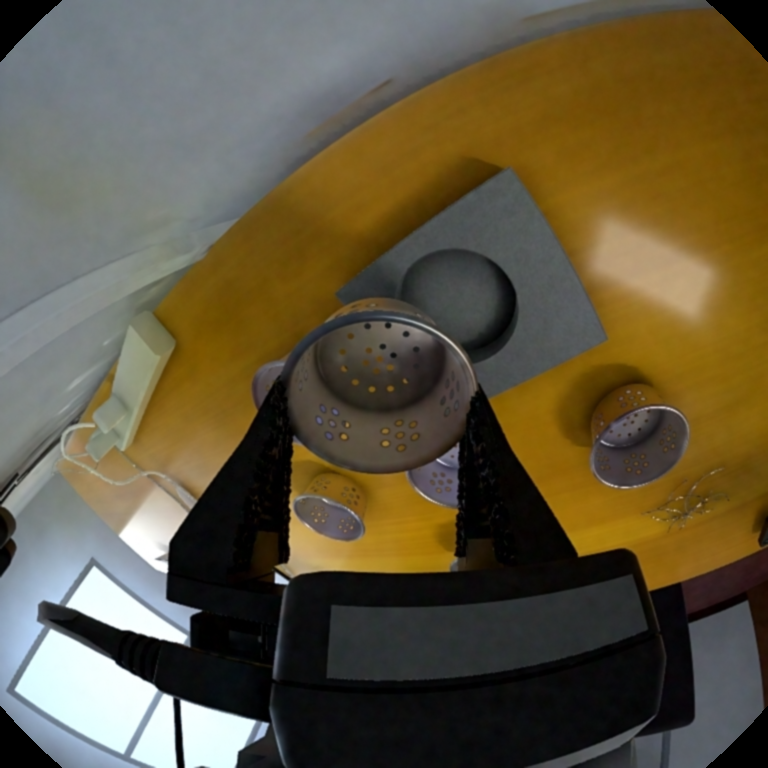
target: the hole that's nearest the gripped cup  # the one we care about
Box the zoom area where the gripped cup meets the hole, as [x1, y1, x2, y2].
[180, 120, 570, 510]
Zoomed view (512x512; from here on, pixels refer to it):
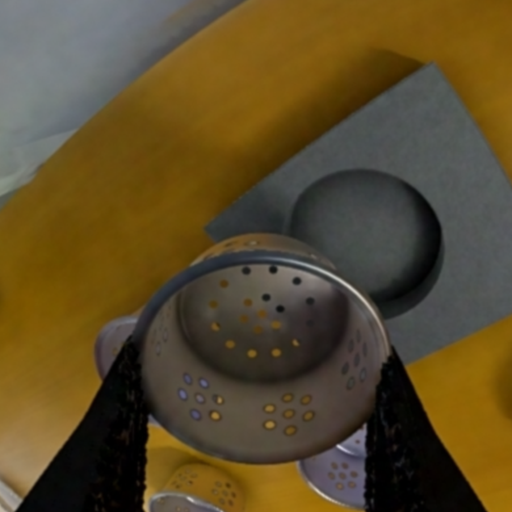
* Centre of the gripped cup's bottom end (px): [262, 313]
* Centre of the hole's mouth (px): [361, 250]
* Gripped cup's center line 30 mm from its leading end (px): [260, 364]
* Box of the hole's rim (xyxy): [281, 168, 444, 322]
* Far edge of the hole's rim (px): [331, 314]
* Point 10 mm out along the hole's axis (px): [359, 259]
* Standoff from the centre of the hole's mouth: 34 mm
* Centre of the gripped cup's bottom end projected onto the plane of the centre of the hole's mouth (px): [285, 273]
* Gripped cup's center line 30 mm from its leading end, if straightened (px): [233, 363]
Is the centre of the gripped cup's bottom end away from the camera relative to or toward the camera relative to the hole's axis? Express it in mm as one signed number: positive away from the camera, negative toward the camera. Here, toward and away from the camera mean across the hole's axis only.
22
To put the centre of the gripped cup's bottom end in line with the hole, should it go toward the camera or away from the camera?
Toward
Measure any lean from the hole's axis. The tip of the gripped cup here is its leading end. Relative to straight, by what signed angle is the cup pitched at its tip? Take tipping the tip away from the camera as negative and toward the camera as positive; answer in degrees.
-5.0°
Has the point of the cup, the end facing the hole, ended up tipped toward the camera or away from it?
Away from it
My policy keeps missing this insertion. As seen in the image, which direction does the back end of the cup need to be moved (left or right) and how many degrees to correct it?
Left, 14.5 degrees
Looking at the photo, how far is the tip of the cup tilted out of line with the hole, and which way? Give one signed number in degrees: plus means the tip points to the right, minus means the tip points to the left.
-14.5°
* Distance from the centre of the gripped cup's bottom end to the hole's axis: 33 mm
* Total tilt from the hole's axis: 15.3°
